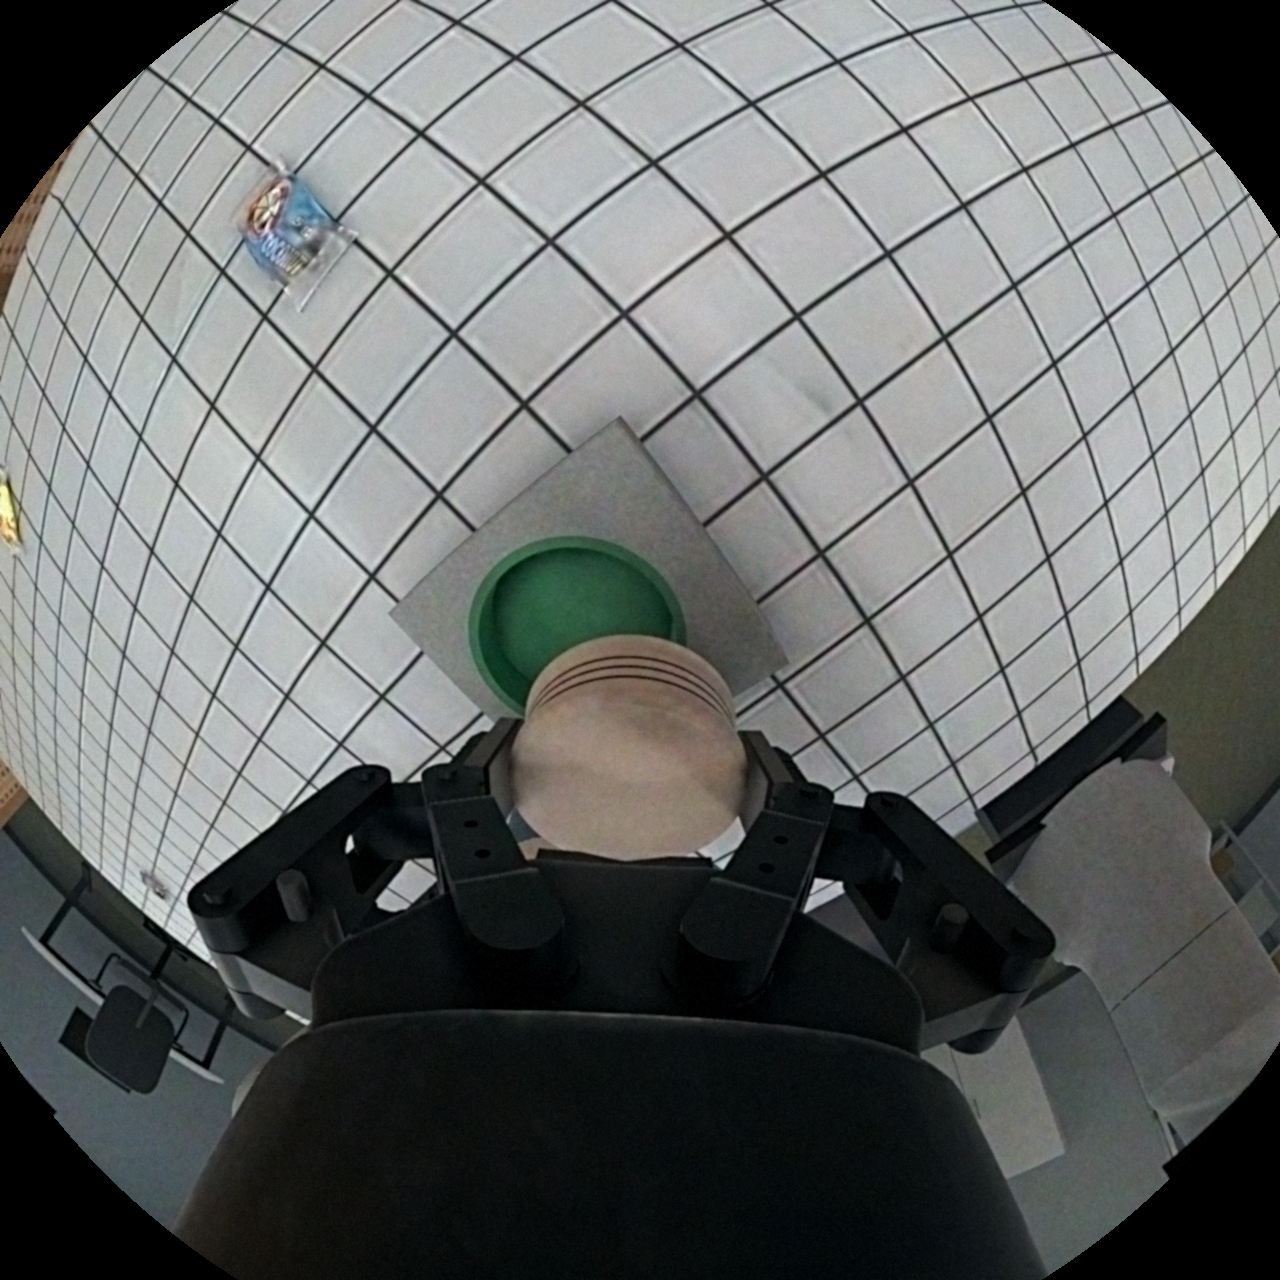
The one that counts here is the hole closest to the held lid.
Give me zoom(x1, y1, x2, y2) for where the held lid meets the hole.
zoom(320, 350, 900, 930)
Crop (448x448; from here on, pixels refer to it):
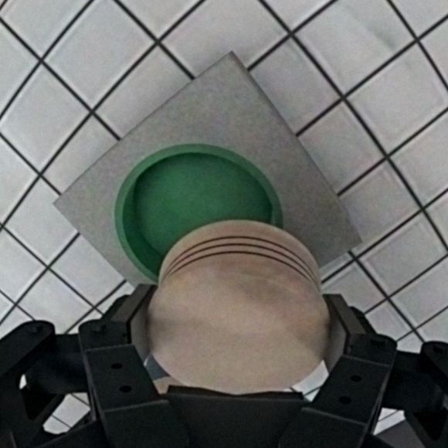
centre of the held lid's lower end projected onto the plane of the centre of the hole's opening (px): [240, 259]
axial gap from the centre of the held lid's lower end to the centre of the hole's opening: 23.0 mm
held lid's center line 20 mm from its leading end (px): [238, 325]
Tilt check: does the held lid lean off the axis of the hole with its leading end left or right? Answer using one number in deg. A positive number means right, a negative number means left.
0
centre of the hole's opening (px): [197, 226]
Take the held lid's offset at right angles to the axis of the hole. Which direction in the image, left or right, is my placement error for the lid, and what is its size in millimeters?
Right, 20.7 mm
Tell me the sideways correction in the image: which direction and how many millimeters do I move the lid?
Left, 20.7 mm
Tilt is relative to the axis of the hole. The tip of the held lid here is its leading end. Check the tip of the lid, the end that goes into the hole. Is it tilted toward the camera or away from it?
Toward the camera
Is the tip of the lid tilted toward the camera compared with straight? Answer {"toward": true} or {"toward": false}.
{"toward": true}
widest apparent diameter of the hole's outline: 153 px
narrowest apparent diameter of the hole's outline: 135 px
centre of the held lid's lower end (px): [239, 290]
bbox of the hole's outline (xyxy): [122, 152, 274, 288]
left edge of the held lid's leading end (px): [159, 280]
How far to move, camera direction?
13.9 mm toward the camera.
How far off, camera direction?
13.9 mm too far from the camera.
